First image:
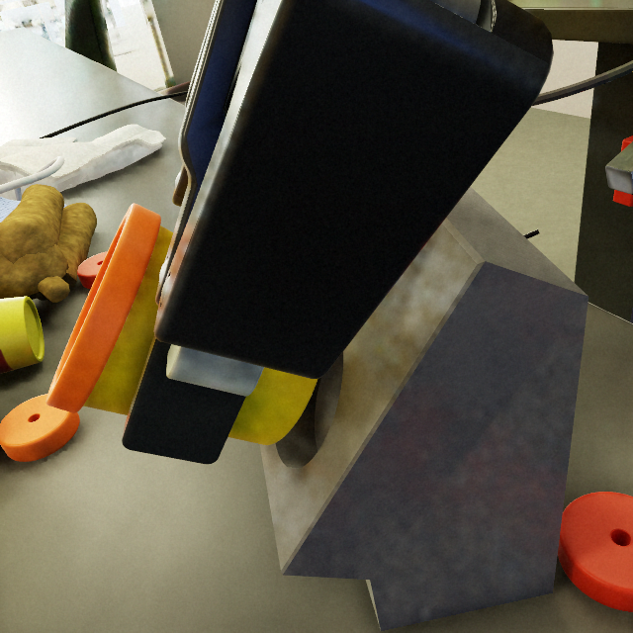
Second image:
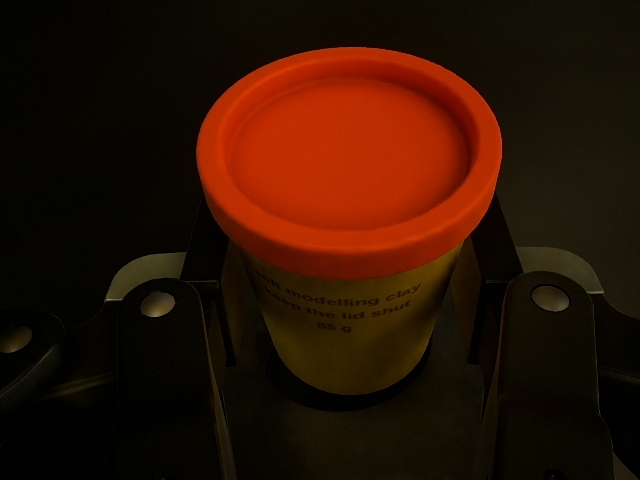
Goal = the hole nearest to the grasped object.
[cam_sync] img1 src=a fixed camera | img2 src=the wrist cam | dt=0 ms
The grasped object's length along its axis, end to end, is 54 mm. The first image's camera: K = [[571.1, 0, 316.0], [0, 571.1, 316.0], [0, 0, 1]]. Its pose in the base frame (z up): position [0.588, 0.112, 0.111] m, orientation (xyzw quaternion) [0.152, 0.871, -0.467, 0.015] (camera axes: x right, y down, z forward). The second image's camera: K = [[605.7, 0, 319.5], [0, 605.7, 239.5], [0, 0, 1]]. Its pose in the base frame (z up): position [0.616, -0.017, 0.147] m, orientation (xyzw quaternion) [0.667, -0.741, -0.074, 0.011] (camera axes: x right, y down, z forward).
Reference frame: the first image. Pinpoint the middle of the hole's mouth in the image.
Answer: [305, 388]

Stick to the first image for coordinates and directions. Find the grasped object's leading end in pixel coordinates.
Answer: [288, 378]

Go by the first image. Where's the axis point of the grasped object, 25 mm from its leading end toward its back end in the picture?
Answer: [203, 346]

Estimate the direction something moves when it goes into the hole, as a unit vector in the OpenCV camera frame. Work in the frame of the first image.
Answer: [0.89, 0.23, 0.39]

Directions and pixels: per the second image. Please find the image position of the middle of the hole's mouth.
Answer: [342, 331]

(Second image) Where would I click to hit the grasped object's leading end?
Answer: [350, 319]

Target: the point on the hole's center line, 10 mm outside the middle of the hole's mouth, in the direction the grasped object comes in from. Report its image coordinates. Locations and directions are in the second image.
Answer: [338, 302]

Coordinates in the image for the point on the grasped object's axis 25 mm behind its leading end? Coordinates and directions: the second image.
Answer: [348, 248]

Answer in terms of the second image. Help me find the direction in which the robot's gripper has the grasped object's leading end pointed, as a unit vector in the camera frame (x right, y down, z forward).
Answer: [0.05, 0.66, 0.75]

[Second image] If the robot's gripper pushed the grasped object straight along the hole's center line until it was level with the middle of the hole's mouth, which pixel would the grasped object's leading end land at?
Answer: [351, 333]

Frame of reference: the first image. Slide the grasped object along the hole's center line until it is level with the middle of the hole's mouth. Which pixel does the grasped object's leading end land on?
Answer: [304, 381]

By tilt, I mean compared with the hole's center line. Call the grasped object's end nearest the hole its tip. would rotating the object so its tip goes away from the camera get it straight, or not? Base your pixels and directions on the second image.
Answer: no

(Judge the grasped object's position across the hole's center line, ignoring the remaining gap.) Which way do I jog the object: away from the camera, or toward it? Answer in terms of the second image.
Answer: away

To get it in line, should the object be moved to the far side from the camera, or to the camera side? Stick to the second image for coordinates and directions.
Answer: To the far side from the camera, 1 mm.

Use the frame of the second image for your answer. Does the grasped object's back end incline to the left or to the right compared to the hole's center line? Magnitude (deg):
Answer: Right, 3 degrees

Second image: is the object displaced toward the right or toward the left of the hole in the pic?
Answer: toward the right

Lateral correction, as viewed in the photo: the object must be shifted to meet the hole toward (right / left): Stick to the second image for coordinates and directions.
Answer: Left
